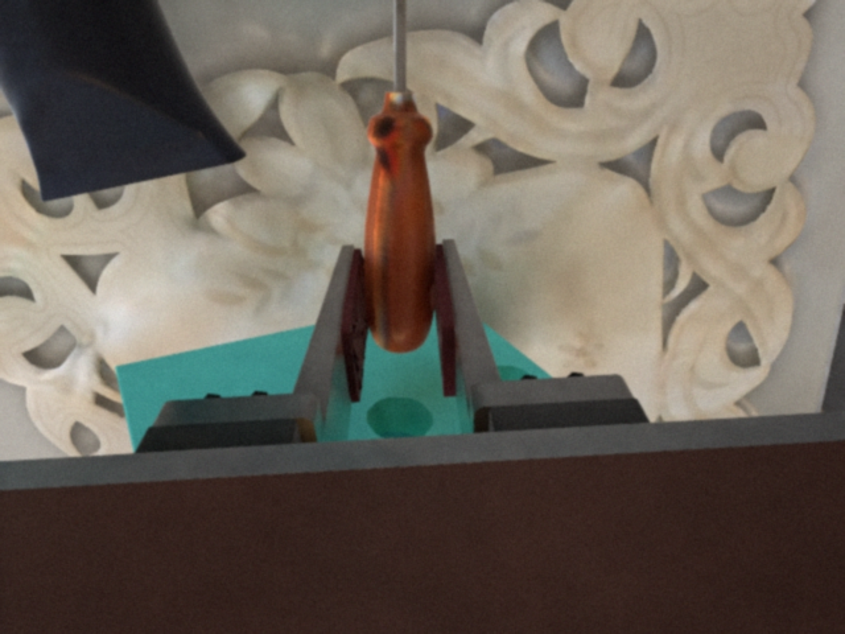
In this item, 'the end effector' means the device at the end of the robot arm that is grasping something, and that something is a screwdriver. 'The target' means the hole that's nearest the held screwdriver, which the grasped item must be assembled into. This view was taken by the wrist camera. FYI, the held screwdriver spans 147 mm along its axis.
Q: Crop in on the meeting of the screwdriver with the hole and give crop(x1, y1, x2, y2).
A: crop(120, 50, 620, 550)
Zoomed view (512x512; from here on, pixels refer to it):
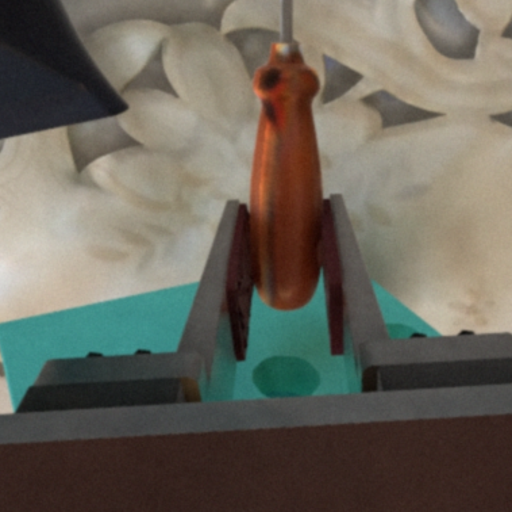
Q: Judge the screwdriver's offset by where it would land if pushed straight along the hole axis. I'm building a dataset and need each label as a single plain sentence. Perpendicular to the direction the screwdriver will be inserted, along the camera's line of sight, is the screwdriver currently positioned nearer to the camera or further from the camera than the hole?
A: It is positioned nearer to the camera.
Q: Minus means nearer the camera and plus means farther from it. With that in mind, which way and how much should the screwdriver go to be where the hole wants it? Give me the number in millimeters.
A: +3 mm
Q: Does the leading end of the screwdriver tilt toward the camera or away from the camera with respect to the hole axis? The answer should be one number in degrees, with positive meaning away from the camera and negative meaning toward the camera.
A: -6
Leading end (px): [286, 305]
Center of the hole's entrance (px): [286, 377]
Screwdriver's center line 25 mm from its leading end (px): [286, 222]
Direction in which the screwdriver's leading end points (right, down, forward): [-0.02, 0.92, 0.40]
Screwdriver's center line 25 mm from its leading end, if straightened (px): [293, 226]
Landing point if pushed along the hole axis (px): [279, 381]
